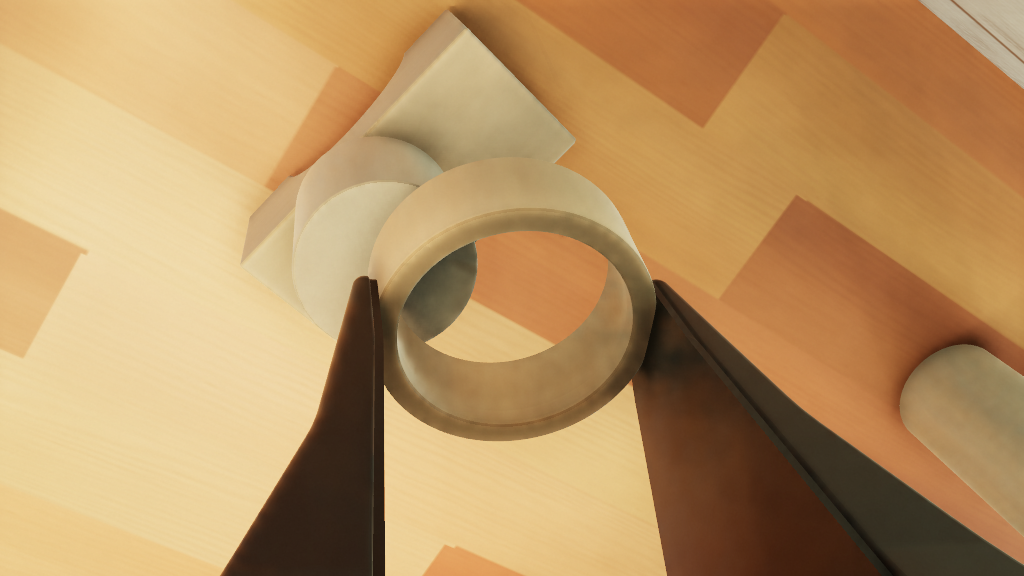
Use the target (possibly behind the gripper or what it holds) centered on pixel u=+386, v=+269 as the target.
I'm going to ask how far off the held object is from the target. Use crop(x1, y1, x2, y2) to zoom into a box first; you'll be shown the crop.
crop(250, 0, 810, 560)
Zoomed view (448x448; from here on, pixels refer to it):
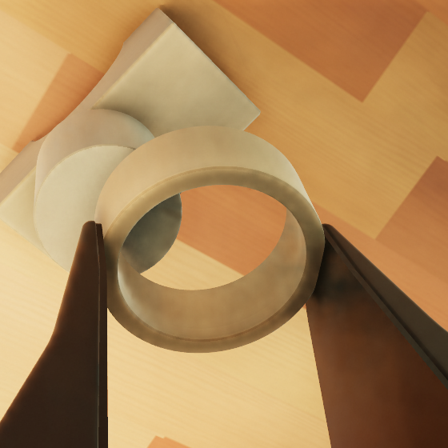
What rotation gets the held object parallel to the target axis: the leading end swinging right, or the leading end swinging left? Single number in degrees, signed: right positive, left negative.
-4
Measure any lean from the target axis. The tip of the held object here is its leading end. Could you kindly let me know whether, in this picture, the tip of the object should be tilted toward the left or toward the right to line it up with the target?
The tip should be tilted toward the left.
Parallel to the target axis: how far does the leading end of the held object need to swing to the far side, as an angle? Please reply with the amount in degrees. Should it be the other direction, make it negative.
10
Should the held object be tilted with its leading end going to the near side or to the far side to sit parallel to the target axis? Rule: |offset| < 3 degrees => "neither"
far side
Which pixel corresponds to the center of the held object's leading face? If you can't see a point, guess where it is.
[201, 220]
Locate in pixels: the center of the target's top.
[109, 215]
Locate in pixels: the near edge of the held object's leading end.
[174, 129]
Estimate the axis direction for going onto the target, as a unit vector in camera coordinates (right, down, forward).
[-0.18, -0.38, 0.91]
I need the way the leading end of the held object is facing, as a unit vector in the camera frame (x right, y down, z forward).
[-0.15, -0.55, 0.82]
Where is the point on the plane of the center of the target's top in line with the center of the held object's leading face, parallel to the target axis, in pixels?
[195, 207]
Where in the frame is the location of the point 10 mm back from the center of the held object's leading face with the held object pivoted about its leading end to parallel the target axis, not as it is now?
[210, 241]
